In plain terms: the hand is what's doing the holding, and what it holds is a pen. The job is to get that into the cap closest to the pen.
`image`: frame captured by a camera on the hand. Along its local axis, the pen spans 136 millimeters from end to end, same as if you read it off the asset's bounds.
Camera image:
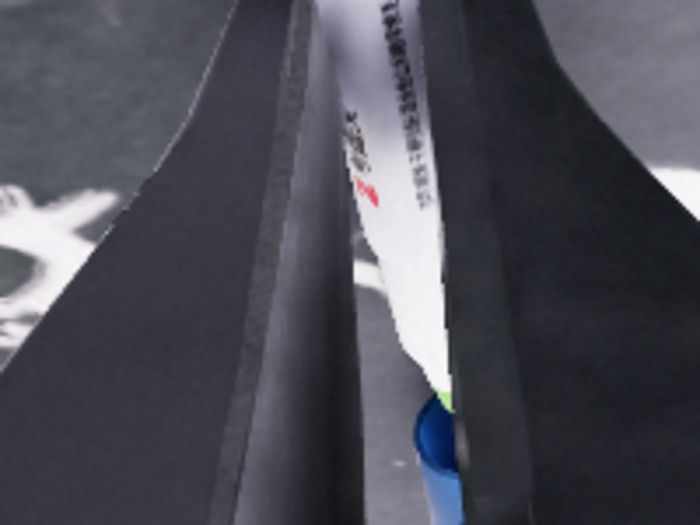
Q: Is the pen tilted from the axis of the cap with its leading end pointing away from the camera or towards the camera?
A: away
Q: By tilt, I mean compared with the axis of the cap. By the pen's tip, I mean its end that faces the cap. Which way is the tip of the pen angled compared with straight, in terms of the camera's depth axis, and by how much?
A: Away from the camera, 2°
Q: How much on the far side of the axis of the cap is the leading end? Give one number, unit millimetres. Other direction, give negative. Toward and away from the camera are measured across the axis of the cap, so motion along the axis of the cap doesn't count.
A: 2.5
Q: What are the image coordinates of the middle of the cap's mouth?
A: (466, 429)
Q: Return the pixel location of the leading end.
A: (455, 408)
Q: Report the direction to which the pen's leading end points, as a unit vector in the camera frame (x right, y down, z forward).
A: [0.08, 0.61, 0.79]
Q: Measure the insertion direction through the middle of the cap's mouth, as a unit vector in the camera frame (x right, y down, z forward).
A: [0.09, 0.62, 0.78]
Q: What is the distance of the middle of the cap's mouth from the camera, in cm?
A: 26.3 cm
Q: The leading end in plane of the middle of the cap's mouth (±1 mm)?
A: yes
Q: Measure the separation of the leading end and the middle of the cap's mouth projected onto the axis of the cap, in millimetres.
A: 0.2 mm
